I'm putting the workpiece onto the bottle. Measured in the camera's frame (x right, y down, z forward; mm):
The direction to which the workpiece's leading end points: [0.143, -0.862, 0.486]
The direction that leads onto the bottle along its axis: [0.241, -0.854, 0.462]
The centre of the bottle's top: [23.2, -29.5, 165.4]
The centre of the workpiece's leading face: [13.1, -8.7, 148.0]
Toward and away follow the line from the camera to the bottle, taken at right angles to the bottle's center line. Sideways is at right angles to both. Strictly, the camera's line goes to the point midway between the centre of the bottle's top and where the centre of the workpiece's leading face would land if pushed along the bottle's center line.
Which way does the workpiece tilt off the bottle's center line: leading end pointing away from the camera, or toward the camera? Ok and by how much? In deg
Away, 1°

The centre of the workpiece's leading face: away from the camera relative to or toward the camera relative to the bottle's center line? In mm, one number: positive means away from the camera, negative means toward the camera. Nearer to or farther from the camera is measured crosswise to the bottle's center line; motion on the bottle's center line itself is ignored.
-5.3

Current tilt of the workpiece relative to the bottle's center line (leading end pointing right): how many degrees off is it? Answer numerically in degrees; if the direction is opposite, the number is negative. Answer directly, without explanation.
-6

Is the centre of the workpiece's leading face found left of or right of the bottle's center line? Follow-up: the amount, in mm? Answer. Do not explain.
Left, 3.6 mm
